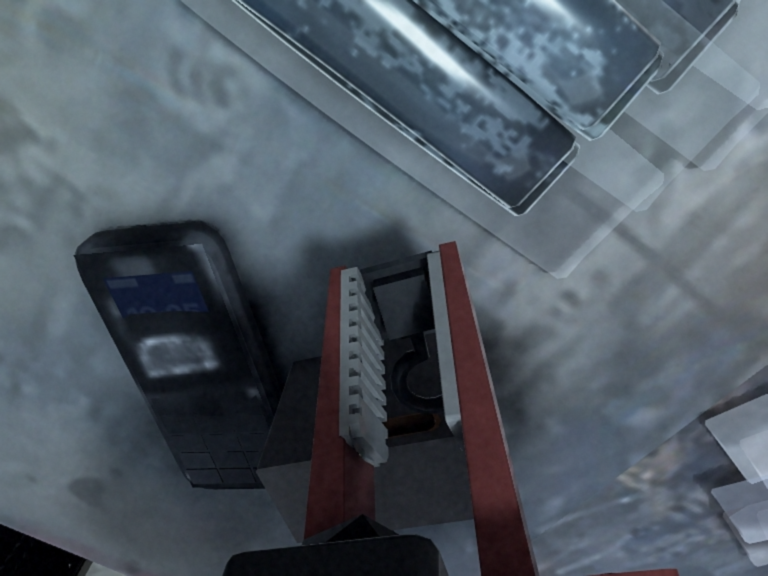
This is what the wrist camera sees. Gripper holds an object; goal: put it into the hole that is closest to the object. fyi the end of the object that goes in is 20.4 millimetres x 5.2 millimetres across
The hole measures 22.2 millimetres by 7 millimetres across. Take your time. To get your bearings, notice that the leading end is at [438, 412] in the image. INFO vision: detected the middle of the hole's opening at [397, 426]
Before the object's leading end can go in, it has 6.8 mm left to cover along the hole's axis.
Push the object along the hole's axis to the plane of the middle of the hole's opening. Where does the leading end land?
[444, 430]
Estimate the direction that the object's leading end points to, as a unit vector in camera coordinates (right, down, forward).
[0.27, 0.89, 0.36]
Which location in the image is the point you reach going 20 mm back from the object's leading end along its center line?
[419, 347]
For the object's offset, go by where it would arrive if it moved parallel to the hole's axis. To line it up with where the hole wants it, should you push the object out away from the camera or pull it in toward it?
Push out
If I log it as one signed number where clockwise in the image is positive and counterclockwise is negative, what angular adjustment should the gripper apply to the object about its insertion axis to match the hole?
5°
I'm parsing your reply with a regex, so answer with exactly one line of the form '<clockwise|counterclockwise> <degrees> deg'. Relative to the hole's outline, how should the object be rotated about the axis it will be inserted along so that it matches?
clockwise 5 deg
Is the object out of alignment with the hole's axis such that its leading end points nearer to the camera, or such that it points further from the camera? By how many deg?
6 degrees nearer
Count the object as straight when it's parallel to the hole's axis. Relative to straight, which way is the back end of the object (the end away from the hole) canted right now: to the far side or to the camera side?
Far side
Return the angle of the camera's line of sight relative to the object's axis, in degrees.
55
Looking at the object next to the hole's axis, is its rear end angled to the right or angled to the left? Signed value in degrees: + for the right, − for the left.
2
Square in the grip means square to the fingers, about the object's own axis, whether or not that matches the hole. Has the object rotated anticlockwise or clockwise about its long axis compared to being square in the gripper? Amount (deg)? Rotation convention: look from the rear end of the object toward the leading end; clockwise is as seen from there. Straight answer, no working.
7 degrees anticlockwise
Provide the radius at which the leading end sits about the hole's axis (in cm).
1.43
